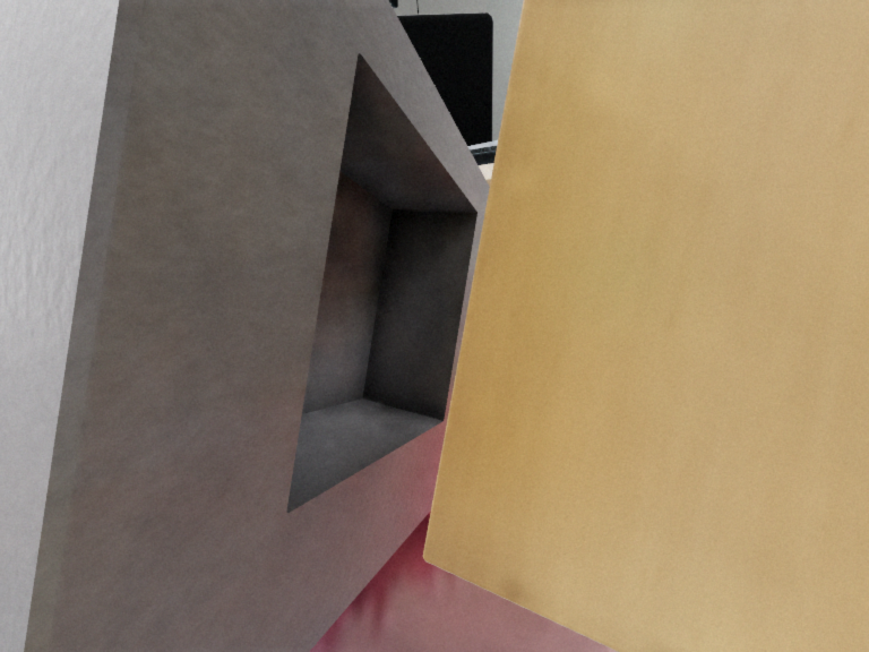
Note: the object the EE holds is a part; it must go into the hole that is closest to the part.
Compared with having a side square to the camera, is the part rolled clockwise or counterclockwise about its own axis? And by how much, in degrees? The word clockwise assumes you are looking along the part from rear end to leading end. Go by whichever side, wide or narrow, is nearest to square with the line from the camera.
clockwise, 5°

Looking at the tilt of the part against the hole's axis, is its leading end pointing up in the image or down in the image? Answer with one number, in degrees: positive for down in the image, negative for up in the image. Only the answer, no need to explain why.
-1

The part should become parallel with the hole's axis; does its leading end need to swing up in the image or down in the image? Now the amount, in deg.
down, 1°

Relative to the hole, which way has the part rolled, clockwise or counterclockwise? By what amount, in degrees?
0°

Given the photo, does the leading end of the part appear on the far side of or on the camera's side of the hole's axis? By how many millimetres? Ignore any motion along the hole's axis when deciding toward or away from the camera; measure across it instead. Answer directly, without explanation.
camera's side, 3.4 mm

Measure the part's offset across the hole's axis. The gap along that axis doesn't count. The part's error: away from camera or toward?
Toward the camera.

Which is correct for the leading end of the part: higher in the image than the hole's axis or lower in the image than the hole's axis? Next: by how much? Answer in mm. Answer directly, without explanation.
higher, 3.2 mm

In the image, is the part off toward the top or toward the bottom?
Top
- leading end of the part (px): (517, 303)
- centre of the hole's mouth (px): (417, 307)
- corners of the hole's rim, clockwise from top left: (358, 51), (477, 212), (443, 421), (286, 514)
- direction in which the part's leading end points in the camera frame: [-0.91, -0.17, 0.37]
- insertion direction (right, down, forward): [-0.91, -0.15, 0.37]
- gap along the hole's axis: 20.8 mm
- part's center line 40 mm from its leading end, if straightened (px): (815, 342)
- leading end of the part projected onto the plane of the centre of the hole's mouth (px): (412, 290)
